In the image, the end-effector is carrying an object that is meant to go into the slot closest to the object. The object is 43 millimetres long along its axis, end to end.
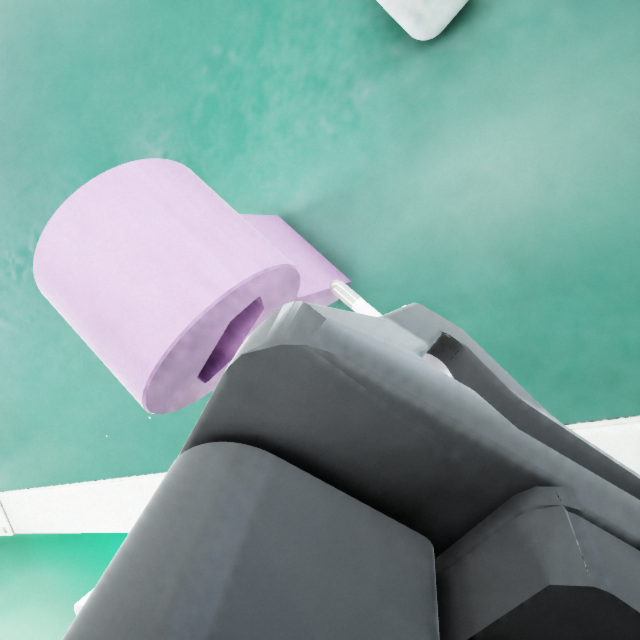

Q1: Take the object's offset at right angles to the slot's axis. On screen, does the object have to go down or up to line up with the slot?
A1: Down
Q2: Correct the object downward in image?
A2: Yes
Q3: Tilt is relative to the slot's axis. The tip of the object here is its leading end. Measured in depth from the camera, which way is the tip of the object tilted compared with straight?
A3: Away from the camera
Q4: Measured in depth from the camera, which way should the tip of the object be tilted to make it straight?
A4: Toward the camera
